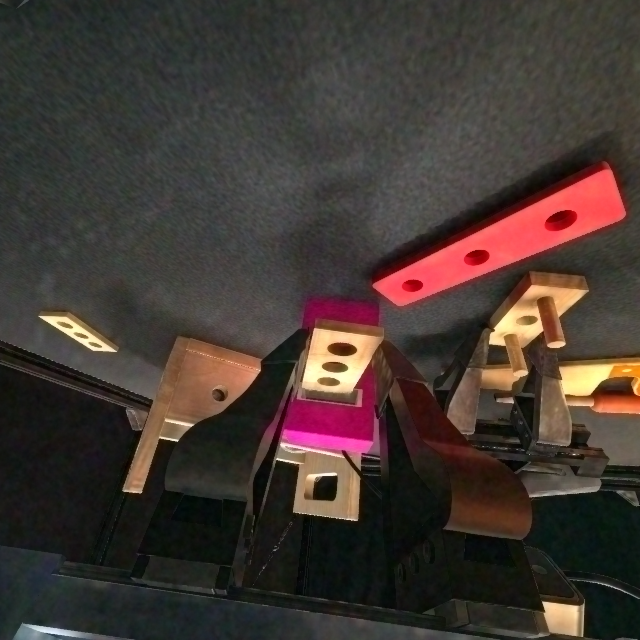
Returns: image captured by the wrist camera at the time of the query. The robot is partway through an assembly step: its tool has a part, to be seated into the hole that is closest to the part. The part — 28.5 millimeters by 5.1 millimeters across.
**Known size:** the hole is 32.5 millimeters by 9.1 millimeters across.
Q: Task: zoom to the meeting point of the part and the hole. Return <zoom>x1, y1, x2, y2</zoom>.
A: <zoom>270, 310, 400, 440</zoom>
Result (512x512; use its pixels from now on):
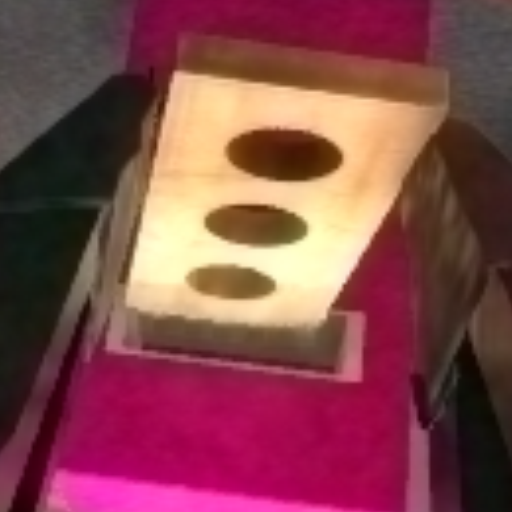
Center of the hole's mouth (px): (235, 331)
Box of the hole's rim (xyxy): [122, 289, 348, 375]
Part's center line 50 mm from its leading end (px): (280, 151)
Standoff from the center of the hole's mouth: 1.9 mm
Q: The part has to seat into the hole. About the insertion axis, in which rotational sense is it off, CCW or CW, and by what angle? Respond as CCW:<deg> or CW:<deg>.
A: CCW:2.2
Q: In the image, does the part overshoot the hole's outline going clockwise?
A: No.
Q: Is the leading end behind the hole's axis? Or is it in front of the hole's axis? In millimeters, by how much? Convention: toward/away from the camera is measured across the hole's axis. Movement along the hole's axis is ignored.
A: Behind, 3.9 mm
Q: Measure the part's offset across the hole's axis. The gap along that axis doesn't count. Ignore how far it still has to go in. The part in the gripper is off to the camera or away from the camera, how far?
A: Away from the camera, 3.9 mm.
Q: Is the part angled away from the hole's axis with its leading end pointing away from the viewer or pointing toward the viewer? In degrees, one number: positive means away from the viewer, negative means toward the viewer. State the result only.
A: -0.6
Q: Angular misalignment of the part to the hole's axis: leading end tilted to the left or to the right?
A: Left
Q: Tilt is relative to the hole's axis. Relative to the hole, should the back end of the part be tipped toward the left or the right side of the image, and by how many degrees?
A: Toward the left side, 8.2 degrees
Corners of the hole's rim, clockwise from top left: (132, 289), (348, 315), (343, 375), (122, 348)
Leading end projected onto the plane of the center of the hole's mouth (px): (221, 306)
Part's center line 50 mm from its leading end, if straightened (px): (218, 154)
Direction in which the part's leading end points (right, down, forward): [-0.12, 0.52, 0.85]
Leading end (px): (221, 301)
